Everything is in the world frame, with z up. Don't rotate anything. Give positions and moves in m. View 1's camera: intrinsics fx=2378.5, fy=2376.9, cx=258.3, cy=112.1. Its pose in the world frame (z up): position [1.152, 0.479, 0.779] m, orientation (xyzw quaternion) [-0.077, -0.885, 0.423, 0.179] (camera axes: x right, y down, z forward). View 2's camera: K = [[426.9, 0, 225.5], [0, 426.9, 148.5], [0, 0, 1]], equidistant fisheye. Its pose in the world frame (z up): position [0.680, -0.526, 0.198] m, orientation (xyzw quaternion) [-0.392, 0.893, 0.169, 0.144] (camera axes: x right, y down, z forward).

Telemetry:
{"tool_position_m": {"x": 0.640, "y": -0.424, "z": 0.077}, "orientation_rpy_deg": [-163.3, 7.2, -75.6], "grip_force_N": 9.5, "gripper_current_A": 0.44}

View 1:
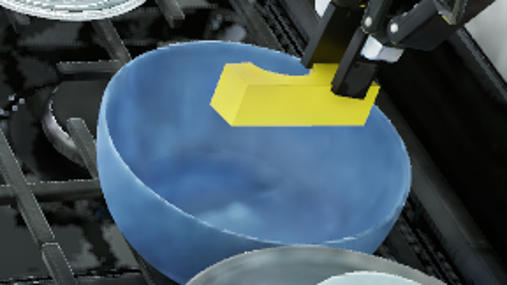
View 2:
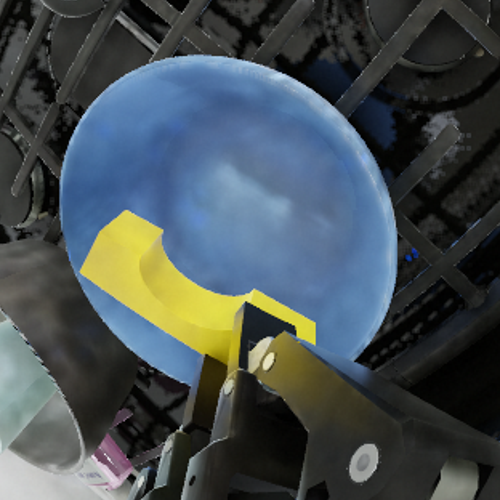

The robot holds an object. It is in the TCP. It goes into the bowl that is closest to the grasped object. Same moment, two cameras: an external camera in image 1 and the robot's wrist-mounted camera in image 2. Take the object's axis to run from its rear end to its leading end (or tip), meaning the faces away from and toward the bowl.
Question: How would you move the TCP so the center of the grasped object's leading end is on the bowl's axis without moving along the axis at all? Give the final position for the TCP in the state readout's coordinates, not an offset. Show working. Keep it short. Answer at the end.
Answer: Now at {"x": 0.640, "y": -0.424, "z": 0.077}
Move by {"x": 0.013, "y": 0.003, "z": 0.000}
x: 0.640 + 0.013 = 0.653
y: -0.424 + 0.003 = -0.421
z: 0.077 + 0.000 = 0.077
=> {"x": 0.653, "y": -0.421, "z": 0.077}
